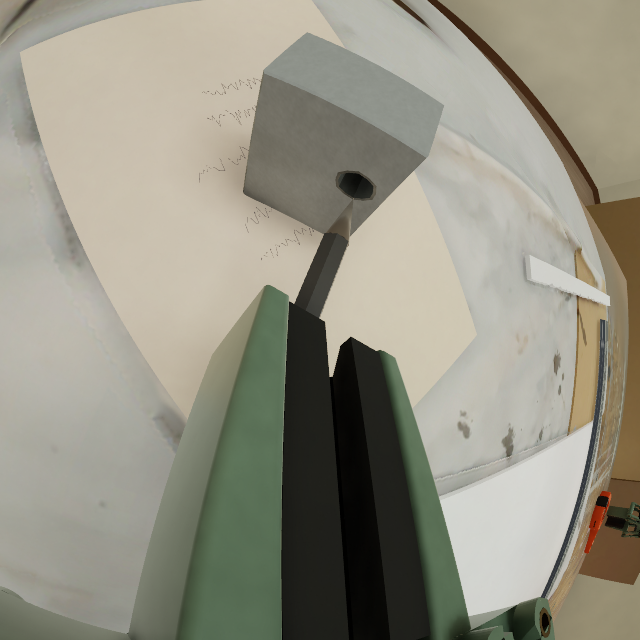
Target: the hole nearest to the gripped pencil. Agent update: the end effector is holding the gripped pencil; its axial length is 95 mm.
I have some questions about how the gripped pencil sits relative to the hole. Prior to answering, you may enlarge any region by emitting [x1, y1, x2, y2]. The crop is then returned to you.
[230, 150, 410, 330]
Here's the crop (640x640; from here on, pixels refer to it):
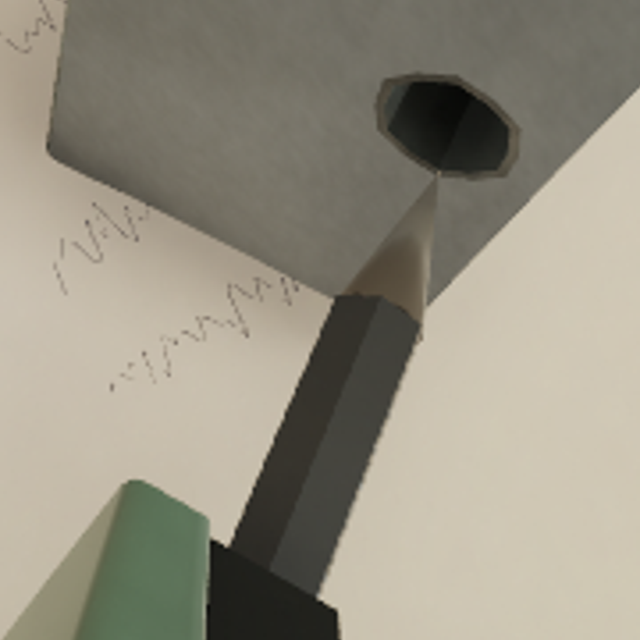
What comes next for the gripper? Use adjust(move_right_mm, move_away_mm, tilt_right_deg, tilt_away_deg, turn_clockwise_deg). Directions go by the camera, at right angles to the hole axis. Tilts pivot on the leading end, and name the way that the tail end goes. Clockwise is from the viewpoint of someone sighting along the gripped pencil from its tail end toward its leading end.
adjust(-0.9, -1.6, -2, 3, 0)
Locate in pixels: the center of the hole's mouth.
(446, 128)
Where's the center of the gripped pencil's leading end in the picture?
(439, 172)
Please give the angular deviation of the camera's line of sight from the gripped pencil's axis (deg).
50°
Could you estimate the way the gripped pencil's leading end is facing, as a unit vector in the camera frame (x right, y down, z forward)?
[0.34, -0.89, 0.31]
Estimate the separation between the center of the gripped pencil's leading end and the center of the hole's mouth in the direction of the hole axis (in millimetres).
3.0 mm
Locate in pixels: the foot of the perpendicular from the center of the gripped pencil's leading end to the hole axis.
(433, 155)
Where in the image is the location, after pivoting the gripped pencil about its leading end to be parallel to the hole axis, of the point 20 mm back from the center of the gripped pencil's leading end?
(340, 384)
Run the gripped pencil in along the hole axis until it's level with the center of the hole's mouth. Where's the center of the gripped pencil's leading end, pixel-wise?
(452, 144)
